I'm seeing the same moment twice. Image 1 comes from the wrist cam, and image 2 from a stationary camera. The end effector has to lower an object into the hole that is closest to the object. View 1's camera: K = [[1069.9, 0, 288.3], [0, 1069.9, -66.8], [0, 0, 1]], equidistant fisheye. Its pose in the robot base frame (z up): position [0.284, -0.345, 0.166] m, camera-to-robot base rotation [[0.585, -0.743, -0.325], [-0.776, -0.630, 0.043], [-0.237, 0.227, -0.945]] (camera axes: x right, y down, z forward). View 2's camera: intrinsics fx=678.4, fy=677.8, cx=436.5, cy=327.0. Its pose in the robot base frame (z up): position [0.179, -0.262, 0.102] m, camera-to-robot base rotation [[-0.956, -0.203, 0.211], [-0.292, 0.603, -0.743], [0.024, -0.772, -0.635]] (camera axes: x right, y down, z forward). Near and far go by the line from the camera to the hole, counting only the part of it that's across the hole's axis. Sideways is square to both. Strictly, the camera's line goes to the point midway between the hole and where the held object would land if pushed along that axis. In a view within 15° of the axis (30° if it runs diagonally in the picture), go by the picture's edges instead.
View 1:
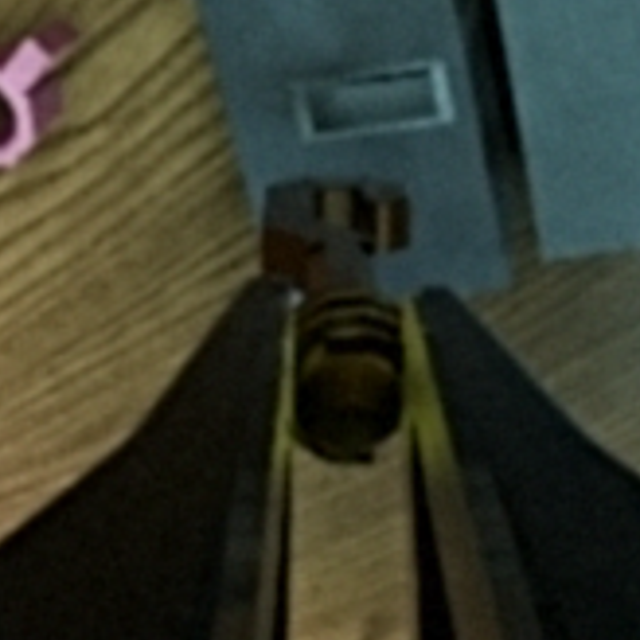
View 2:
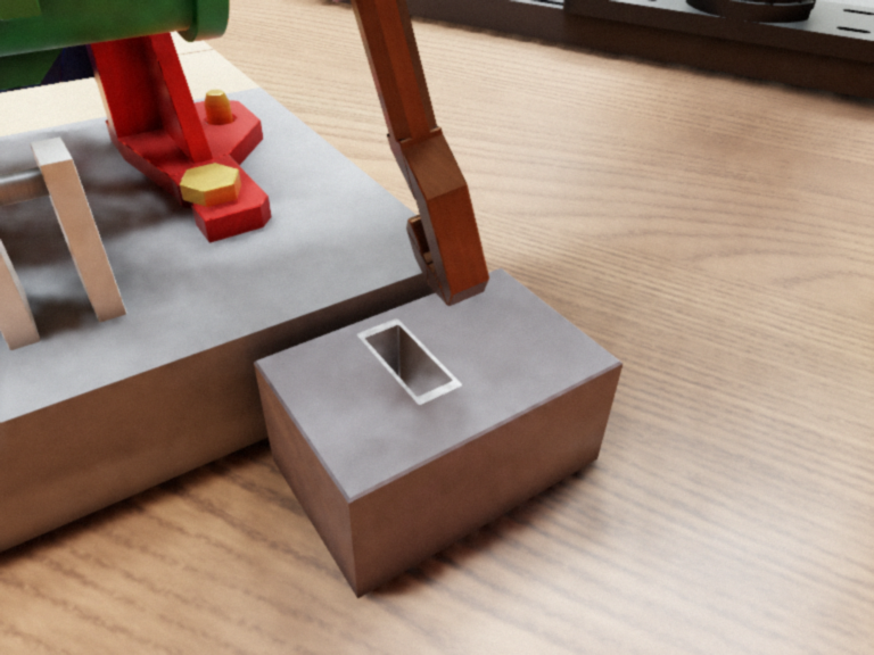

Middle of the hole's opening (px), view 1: (370, 102)
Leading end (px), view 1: (336, 201)
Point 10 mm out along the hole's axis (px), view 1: (360, 125)
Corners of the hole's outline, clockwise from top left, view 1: (302, 86), (430, 67), (440, 117), (314, 135)
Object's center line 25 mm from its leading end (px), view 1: (339, 252)
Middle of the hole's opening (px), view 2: (407, 358)
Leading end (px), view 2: (455, 289)
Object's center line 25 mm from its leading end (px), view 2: (424, 172)
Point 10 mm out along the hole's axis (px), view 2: (407, 322)
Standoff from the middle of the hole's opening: 17.9 mm
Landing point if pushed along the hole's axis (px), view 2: (452, 355)
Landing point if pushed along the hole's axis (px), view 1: (357, 153)

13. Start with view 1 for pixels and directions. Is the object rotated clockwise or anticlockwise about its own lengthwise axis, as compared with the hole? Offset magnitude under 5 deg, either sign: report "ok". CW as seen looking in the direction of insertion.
Clockwise

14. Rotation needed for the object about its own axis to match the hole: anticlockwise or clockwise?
Anticlockwise

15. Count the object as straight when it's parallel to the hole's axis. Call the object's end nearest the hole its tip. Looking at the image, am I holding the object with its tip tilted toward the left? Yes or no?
Yes

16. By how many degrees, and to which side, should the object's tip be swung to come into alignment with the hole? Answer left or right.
7 degrees, right

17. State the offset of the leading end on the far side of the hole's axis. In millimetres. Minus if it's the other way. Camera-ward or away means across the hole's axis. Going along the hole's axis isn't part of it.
9.8

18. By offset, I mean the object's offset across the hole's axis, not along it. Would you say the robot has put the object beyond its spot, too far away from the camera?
Yes

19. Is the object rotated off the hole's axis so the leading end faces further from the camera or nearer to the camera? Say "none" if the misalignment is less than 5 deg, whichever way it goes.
Further

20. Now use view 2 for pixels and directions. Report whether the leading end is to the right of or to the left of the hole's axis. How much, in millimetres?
9.8 mm right

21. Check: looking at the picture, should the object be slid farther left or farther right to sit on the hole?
Farther left
